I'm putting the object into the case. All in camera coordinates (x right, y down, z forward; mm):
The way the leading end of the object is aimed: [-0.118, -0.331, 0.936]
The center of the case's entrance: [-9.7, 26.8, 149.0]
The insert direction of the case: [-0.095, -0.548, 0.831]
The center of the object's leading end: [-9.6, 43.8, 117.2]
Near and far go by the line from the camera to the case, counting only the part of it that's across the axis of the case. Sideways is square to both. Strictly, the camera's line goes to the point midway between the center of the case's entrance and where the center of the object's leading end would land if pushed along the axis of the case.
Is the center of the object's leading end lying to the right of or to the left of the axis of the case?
left
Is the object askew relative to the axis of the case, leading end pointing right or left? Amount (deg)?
1.4 degrees left
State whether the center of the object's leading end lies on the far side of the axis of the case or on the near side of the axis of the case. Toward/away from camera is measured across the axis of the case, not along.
near side
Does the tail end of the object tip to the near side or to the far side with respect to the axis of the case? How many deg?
13.8 degrees to the near side
